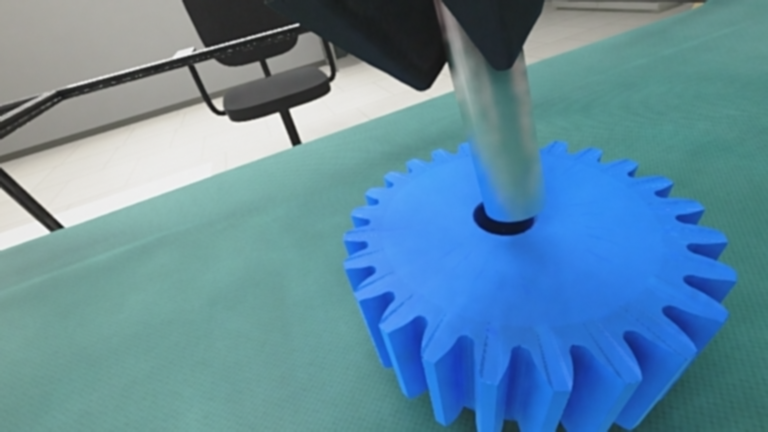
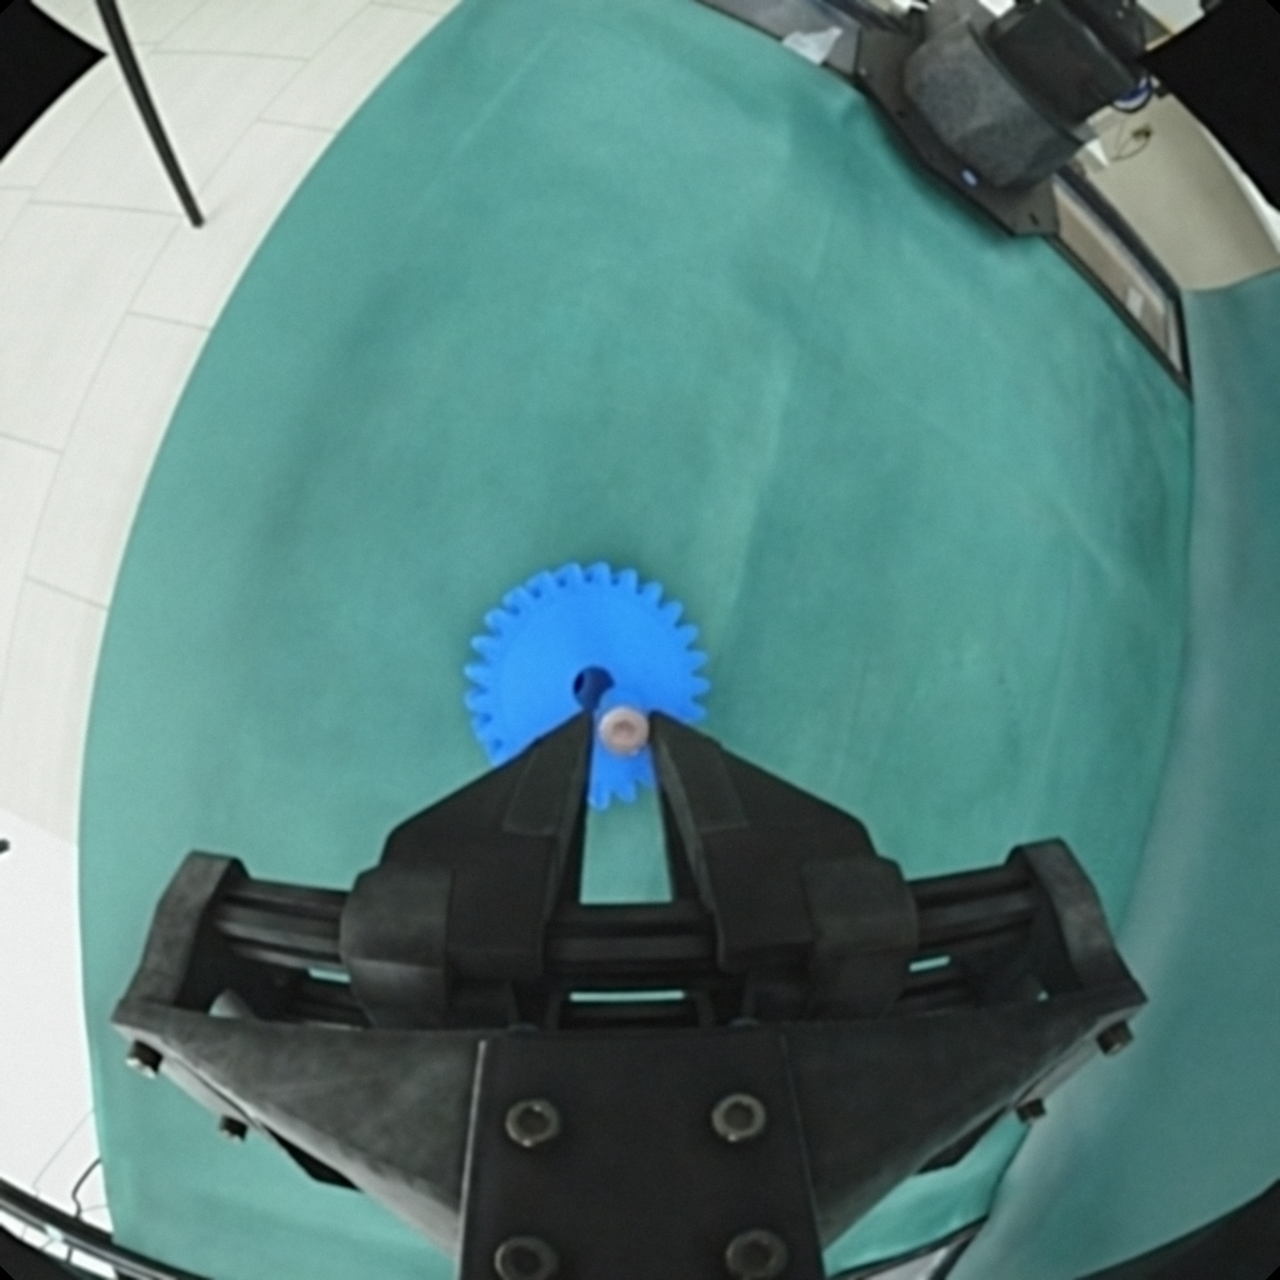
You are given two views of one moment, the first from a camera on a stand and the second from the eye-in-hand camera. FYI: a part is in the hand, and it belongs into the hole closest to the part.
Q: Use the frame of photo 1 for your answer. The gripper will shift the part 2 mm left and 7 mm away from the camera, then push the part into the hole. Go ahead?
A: No. Swing the part's rear end 13 degrees right and 7 degrees toward the camera, pivoting on its leading end. Then make that move, and guide it straight in.
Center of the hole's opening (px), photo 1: [503, 215]
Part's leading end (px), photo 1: [515, 206]
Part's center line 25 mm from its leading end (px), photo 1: [490, 86]
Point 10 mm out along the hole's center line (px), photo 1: [505, 180]
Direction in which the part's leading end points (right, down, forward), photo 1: [0.35, 0.83, 0.43]
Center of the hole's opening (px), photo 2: [594, 688]
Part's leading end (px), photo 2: [619, 705]
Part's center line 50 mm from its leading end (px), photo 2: [624, 731]
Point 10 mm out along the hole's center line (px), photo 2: [602, 690]
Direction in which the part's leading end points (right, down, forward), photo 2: [-0.06, -0.02, 1.00]
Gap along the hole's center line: 8 mm
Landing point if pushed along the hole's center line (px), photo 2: [611, 702]
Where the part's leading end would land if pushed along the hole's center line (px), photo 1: [512, 236]
